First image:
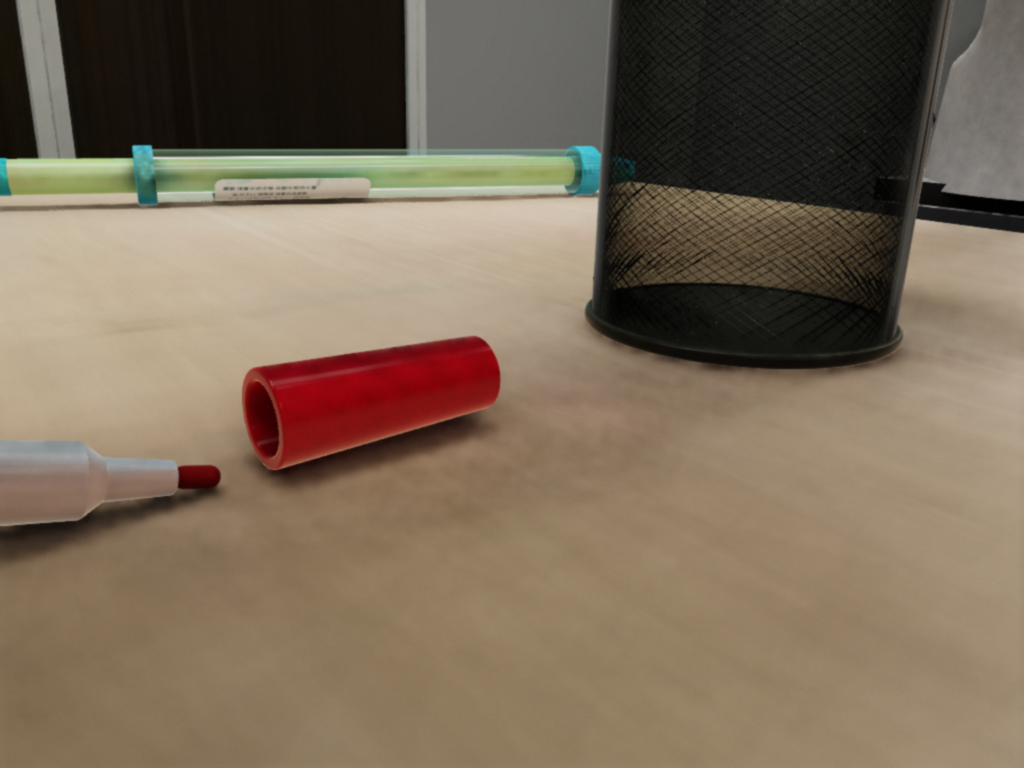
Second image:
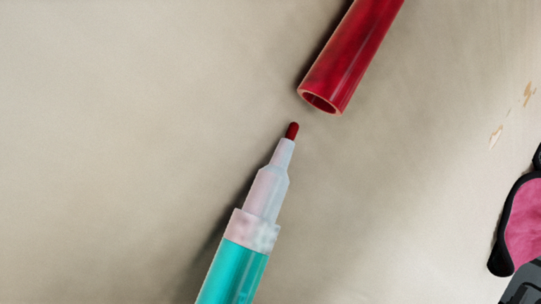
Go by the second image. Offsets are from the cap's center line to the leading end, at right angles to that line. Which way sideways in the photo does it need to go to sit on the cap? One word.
right

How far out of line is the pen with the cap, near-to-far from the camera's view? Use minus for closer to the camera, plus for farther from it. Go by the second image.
+6.4 mm

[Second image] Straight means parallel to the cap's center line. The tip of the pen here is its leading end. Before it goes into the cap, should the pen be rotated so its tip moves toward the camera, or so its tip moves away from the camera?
It should be rotated so its tip moves toward the camera.

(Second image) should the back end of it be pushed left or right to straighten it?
left
